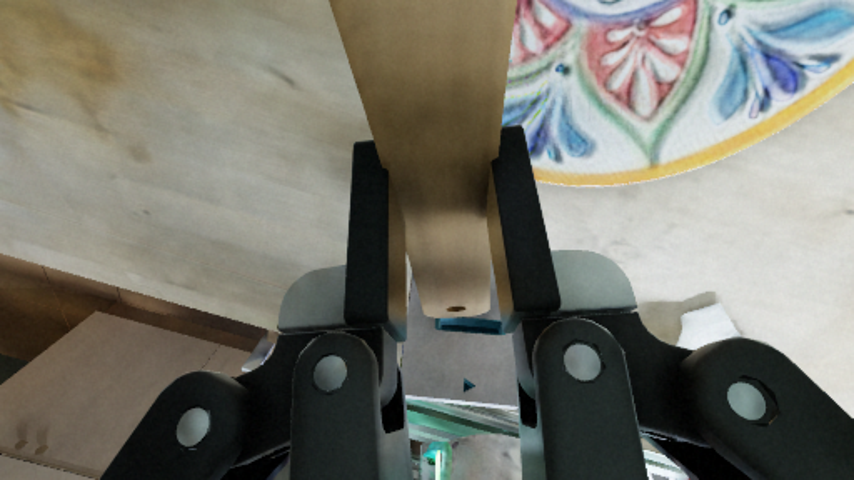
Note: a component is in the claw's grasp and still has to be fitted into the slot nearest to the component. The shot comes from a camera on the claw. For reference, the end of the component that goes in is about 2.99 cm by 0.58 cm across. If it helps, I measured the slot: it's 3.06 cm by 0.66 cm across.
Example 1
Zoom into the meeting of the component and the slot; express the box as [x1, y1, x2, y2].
[370, 130, 580, 340]
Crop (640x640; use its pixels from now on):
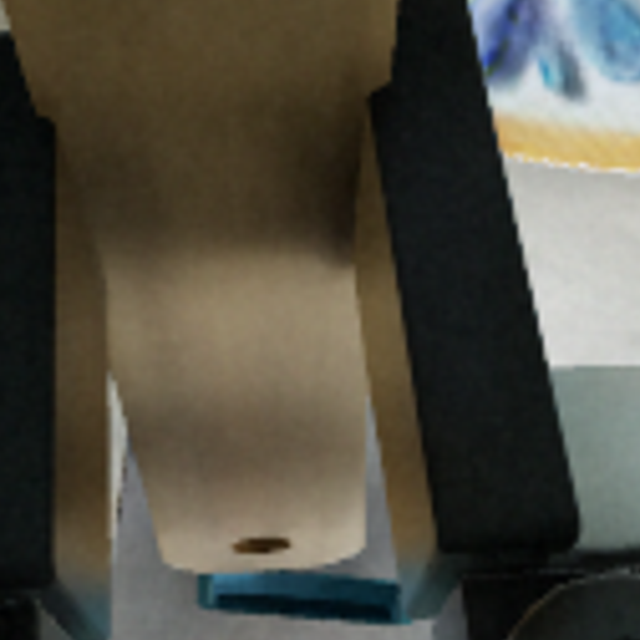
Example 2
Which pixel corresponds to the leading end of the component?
(262, 553)
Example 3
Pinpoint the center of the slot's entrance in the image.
(305, 595)
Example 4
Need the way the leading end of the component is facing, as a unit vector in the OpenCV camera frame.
[0.09, 0.46, 0.88]
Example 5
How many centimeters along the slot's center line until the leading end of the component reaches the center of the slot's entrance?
Unclear from nearly end-on: probably 0.00 to 1.50 cm. A look from the side would settle it.
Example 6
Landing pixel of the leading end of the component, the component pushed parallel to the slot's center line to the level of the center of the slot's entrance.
(262, 567)
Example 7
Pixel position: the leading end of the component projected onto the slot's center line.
(307, 582)
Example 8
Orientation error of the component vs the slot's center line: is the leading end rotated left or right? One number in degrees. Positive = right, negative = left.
1.2
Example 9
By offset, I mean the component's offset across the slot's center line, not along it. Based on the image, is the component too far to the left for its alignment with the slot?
Yes
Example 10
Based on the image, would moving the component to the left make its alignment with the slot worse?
Yes
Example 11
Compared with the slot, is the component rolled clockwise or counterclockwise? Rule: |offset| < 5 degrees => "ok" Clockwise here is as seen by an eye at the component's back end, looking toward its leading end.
Counterclockwise
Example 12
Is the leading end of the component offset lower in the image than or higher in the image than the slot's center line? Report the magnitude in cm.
0.46 cm higher
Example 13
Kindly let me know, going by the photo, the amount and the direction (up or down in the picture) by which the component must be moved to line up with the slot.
Down, 4.6 mm
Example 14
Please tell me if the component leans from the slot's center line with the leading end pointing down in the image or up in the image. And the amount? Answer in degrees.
0.5 degrees down
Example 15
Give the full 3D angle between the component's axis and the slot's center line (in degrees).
1.3
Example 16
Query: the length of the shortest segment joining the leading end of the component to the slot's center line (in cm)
0.81
